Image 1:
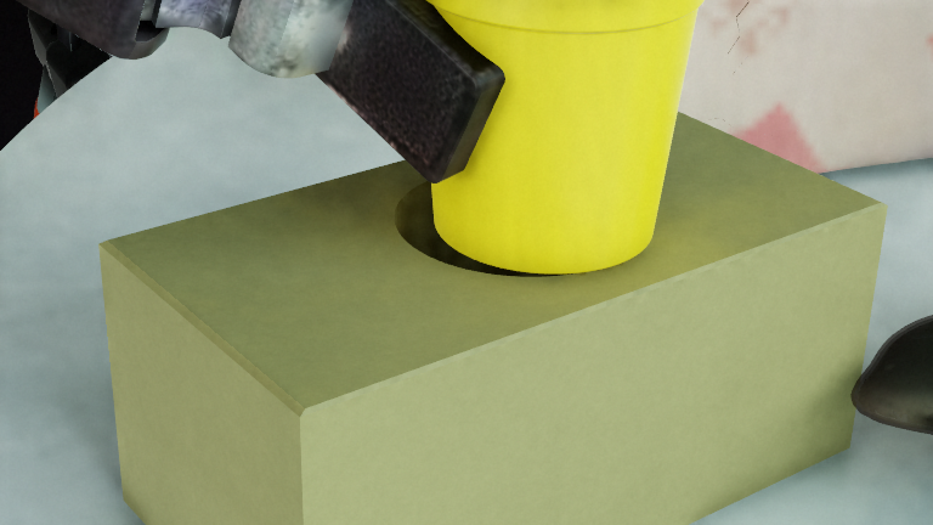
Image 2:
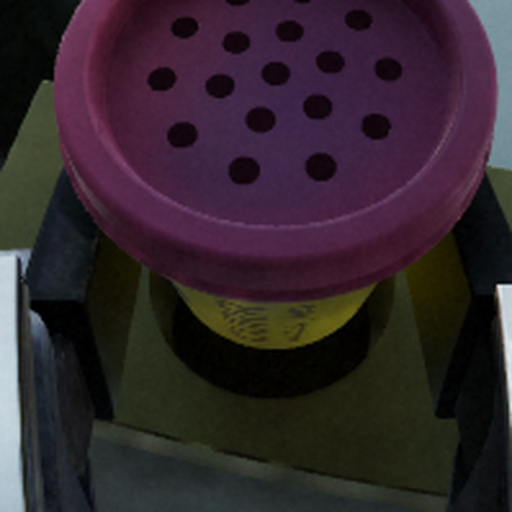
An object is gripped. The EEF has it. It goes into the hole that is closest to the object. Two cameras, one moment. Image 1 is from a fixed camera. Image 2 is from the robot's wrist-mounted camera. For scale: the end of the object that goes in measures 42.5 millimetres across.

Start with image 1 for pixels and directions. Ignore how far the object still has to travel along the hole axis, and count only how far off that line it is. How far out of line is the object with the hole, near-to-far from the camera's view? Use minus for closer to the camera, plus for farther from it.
-3 mm
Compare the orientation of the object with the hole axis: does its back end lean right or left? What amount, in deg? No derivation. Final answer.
1 degree right
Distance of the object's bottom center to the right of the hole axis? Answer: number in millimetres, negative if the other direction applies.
4
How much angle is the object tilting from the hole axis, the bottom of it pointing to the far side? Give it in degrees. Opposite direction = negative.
0
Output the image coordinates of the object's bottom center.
(543, 223)
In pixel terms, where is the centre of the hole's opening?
(522, 217)
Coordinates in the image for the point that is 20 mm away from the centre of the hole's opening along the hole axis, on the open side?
(526, 106)
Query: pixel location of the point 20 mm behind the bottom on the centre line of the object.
(550, 112)
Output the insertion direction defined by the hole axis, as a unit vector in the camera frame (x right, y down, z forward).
[-0.02, 0.89, 0.46]
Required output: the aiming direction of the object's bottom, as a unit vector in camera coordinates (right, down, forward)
[-0.03, 0.89, 0.46]
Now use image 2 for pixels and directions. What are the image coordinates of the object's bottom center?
(274, 248)
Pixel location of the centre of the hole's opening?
(272, 275)
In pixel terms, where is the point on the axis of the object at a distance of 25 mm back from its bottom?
(275, 181)
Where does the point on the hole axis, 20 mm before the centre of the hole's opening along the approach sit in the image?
(272, 230)
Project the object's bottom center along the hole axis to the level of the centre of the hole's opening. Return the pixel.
(274, 250)
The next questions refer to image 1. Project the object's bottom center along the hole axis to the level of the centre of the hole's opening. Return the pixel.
(543, 226)
